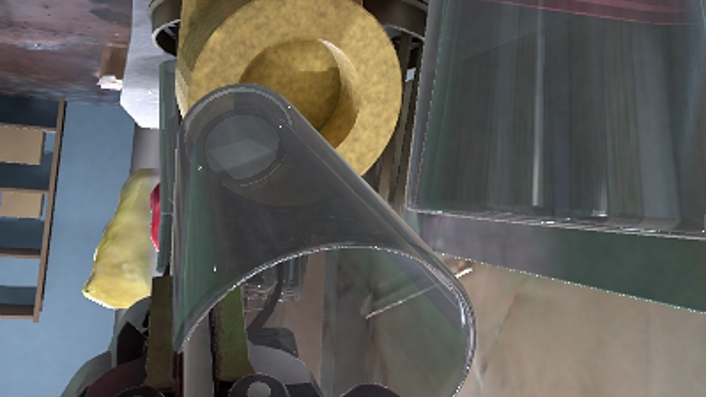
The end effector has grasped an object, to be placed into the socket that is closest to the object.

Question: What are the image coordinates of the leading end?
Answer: (239, 140)
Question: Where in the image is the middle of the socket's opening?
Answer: (298, 102)
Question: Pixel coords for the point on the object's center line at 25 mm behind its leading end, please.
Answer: (250, 169)
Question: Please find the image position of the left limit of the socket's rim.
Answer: (233, 106)
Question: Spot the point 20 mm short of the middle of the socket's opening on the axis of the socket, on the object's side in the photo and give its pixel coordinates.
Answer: (314, 115)
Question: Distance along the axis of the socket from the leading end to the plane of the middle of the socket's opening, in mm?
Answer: 5.6 mm
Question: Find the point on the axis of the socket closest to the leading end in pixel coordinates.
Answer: (302, 106)
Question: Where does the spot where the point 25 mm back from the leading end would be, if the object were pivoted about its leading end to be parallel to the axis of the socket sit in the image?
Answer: (253, 161)
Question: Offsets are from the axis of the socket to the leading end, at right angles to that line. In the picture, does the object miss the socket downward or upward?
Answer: It misses downward in the picture.
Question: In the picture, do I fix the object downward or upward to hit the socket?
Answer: Fix it upward in the picture.
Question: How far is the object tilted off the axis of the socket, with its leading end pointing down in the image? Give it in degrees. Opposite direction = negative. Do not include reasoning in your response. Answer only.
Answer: -7
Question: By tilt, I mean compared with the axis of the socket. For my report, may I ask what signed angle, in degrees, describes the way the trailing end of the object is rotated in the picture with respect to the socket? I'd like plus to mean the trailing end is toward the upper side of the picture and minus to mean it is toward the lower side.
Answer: -7°
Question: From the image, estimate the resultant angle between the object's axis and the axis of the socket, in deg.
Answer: 8°
